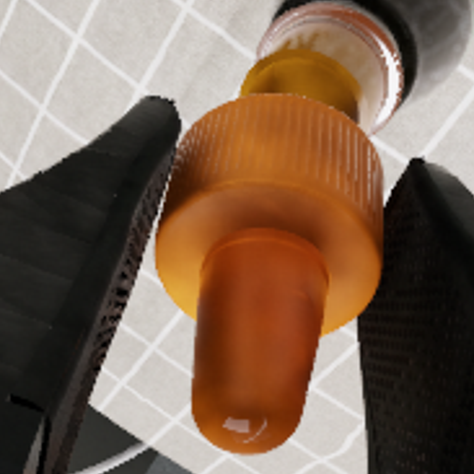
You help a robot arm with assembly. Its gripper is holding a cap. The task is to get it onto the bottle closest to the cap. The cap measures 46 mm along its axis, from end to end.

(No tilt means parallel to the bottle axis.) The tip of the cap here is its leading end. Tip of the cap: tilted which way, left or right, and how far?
14° to the left

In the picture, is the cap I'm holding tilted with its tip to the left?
Yes

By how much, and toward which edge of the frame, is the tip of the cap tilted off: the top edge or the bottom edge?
6° toward the top edge

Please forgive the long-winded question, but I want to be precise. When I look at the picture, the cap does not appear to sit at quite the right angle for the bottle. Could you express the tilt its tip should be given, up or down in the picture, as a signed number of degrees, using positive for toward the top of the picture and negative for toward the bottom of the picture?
-6°

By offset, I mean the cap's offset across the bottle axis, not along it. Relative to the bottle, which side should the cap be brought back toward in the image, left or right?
Left

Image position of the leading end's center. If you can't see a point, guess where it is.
[277, 183]

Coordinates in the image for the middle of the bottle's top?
[301, 113]

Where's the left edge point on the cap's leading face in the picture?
[172, 178]

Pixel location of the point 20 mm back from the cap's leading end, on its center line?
[264, 274]

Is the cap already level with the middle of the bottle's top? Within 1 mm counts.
no

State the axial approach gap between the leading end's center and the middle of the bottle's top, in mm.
26.7

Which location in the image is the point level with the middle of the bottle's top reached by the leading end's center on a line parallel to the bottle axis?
[323, 113]

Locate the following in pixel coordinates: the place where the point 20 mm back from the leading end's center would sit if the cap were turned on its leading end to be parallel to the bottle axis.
[227, 257]
